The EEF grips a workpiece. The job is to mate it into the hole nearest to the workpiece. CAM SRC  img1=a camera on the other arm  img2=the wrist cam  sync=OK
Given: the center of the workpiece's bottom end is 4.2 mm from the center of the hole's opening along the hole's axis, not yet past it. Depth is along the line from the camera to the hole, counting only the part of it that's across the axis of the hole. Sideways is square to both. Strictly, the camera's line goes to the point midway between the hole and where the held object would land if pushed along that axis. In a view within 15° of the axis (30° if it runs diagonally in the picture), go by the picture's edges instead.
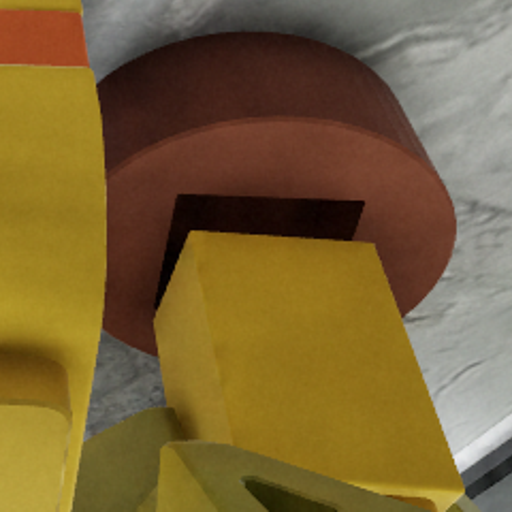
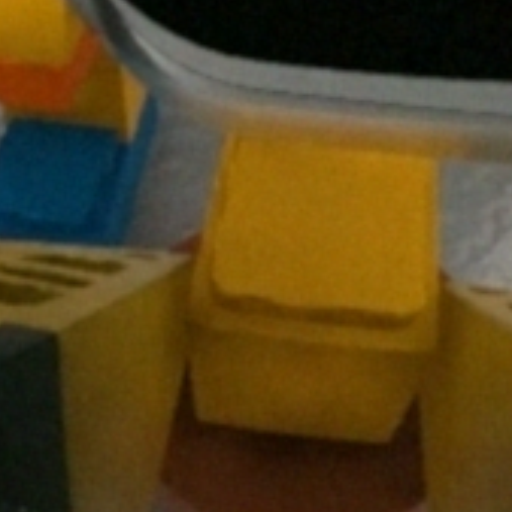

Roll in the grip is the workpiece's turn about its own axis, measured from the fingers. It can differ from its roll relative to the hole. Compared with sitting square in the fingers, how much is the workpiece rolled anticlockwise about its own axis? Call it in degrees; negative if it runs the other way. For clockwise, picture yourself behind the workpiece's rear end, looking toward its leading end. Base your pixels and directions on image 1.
-1

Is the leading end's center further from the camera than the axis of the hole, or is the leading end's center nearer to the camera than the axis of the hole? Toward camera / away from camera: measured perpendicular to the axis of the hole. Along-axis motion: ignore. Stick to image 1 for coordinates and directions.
Further

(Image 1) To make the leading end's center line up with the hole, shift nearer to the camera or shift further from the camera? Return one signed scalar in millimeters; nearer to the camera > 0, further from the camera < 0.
1.8

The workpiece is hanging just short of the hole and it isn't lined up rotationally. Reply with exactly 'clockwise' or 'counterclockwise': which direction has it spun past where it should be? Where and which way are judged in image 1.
clockwise

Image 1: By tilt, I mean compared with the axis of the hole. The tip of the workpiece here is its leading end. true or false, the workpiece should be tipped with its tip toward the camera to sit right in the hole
false

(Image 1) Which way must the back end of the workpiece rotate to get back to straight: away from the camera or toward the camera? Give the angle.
Toward the camera, 7°

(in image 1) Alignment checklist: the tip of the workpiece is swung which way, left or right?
right

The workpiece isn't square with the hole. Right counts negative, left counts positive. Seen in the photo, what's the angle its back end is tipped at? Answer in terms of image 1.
2°

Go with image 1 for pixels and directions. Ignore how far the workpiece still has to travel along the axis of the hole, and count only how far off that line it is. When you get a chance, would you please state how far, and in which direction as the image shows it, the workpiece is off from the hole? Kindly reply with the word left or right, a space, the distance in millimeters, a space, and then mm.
left 0.8 mm

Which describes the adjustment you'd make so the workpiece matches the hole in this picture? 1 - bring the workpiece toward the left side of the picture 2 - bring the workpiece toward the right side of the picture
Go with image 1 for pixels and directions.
2
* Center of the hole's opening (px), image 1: (254, 257)
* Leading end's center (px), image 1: (257, 284)
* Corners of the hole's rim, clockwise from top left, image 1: (176, 193), (366, 200), (324, 316), (153, 309)
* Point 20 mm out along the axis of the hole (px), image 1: (284, 359)
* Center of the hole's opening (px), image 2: (302, 353)
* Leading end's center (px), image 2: (302, 350)
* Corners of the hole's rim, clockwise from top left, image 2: (221, 274), (389, 287), (395, 437), (201, 424)
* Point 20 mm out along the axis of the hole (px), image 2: (310, 291)
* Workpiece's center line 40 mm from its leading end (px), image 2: (323, 229)
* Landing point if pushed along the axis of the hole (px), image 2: (301, 362)
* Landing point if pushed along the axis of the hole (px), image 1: (251, 264)
